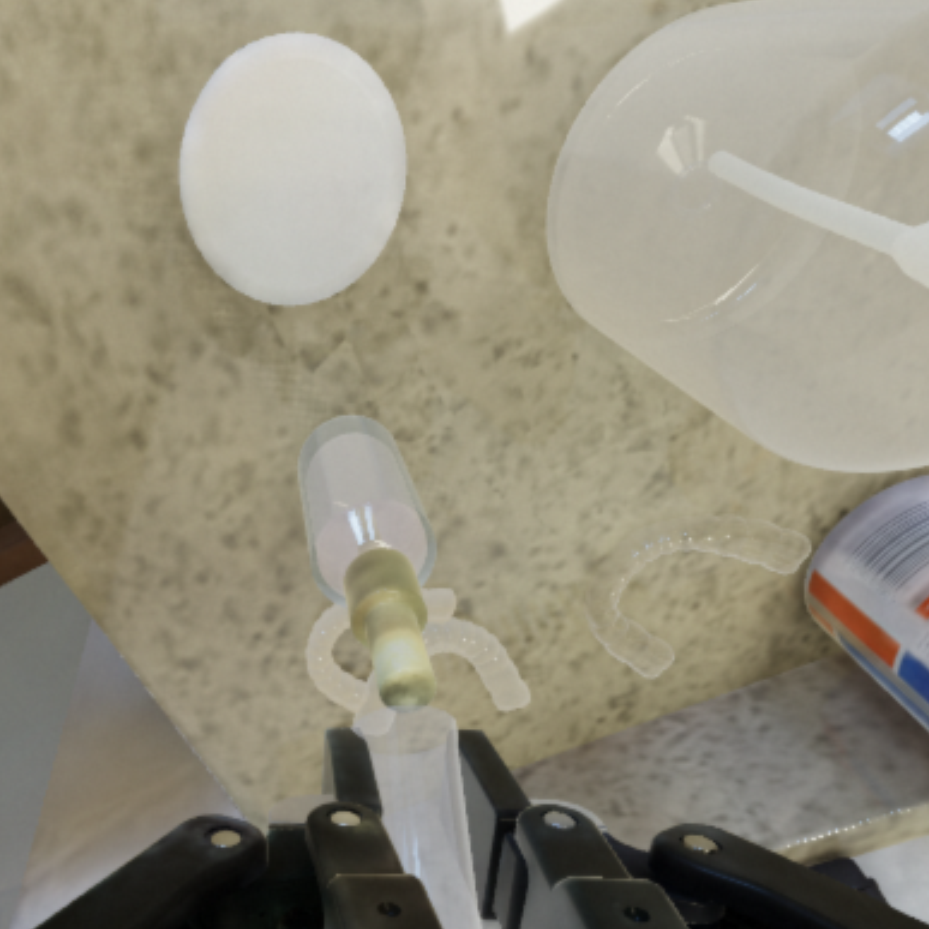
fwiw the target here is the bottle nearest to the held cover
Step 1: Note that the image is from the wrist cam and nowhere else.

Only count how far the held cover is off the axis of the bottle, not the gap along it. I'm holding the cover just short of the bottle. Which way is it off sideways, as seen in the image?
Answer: Left.
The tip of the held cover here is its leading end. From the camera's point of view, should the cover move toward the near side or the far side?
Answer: Toward the near side.
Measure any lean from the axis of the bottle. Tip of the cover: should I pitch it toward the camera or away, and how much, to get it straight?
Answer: Away, 21°
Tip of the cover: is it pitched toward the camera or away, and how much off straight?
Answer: Toward, 21°
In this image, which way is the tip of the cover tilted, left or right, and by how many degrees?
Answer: Right, 7 degrees
